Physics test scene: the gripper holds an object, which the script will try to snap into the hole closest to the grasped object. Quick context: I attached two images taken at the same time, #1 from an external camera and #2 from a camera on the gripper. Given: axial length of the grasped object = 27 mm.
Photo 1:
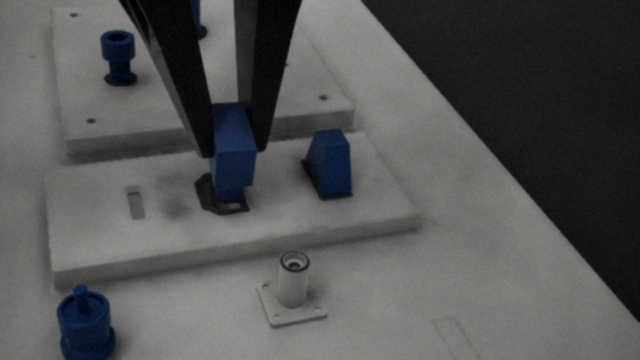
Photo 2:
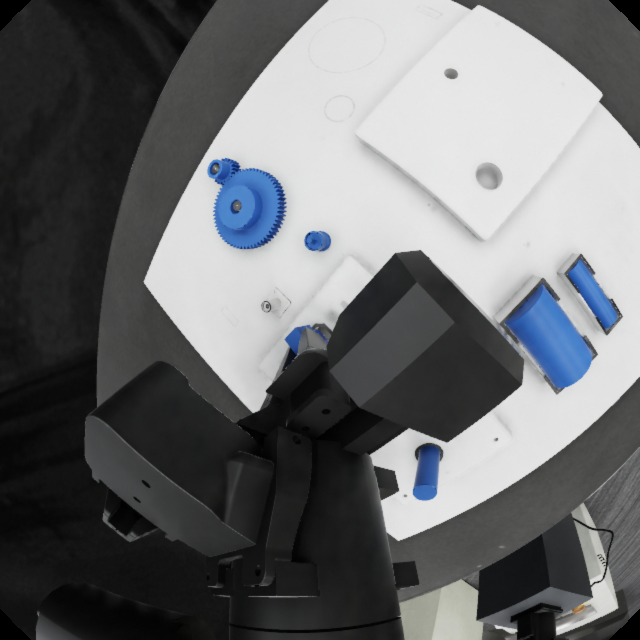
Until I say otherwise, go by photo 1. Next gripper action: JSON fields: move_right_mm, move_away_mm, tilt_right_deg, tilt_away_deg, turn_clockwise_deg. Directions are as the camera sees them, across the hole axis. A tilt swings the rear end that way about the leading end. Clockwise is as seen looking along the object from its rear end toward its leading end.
{"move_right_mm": -1.8, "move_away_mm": 0.1, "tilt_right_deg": -3, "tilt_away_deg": 10, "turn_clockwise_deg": 0}
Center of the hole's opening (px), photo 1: [220, 192]
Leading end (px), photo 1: [225, 184]
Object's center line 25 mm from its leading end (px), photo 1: [230, 130]
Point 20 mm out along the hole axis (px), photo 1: [220, 142]
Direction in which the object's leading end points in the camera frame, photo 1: [-0.15, 0.67, 0.73]
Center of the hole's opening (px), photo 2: [324, 337]
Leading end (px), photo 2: [321, 340]
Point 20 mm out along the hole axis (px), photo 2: [313, 346]
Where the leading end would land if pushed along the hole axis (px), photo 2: [322, 338]
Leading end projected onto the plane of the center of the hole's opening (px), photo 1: [225, 192]
